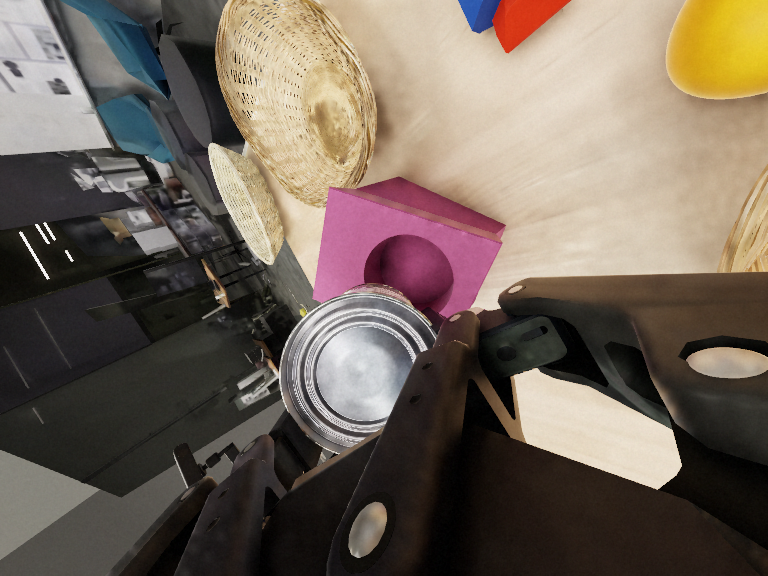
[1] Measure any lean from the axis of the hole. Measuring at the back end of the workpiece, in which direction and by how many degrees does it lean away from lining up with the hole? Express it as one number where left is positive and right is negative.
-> -19°
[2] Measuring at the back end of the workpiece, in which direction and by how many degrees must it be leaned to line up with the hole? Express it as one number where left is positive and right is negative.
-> +19°
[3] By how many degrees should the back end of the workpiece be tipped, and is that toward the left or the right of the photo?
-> 19°, toward the left.
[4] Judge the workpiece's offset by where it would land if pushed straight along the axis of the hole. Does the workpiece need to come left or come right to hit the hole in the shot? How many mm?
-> Right, 16.1 mm
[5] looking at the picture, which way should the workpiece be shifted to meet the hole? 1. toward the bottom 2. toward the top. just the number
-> 2
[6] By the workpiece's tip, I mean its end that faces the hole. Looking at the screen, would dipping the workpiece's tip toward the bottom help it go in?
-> No
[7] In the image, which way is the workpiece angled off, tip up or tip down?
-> Tip down
